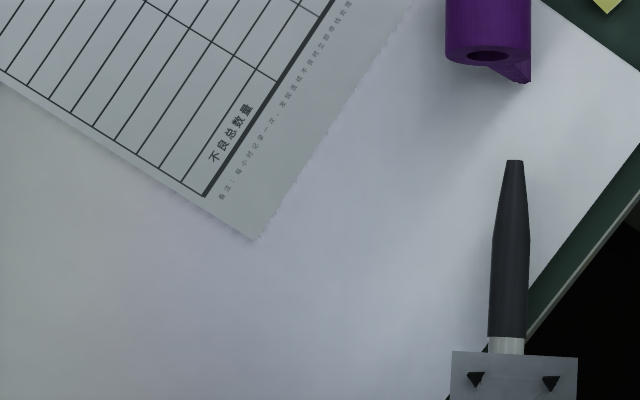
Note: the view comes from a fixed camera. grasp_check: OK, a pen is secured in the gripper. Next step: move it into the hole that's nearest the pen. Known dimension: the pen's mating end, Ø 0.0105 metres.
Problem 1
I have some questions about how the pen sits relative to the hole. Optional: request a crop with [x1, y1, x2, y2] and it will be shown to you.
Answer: [260, 0, 640, 380]
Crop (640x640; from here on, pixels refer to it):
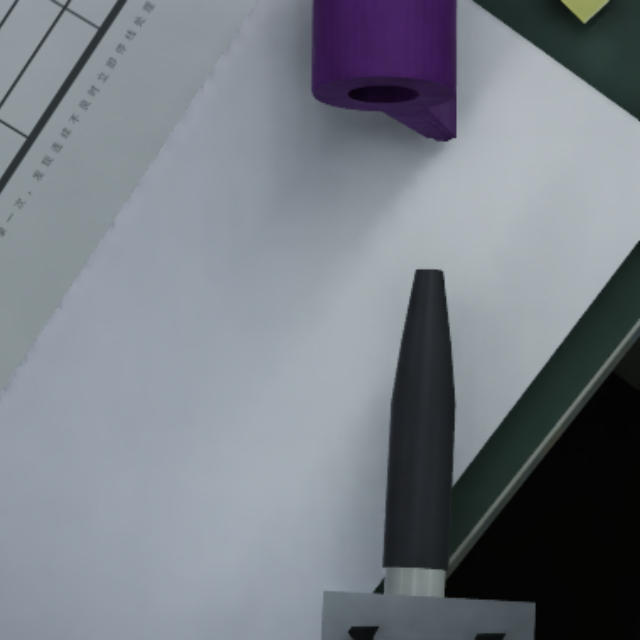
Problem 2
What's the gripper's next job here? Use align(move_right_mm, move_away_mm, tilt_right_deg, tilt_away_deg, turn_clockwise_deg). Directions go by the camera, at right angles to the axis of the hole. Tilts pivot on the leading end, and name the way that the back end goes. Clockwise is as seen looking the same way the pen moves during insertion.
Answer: align(-7.8, 3.3, 2, -3, 0)
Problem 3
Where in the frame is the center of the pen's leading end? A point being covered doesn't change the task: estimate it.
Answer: (429, 269)
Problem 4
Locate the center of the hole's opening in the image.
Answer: (383, 94)
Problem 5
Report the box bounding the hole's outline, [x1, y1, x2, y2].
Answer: [347, 85, 419, 103]
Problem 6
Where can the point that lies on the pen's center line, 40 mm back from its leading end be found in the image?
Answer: (418, 513)
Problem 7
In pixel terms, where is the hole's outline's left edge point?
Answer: (347, 94)
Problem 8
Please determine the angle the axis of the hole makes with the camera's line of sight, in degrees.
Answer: 76°
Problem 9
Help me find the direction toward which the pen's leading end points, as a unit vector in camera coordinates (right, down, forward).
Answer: [0.06, -0.99, 0.11]
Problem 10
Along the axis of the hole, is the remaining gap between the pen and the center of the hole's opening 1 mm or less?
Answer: no
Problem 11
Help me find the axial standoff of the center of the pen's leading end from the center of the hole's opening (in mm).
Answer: 30.2 mm
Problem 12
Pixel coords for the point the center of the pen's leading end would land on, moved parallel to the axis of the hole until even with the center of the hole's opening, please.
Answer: (430, 89)
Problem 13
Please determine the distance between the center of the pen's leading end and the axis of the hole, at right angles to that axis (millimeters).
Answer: 8.5 mm
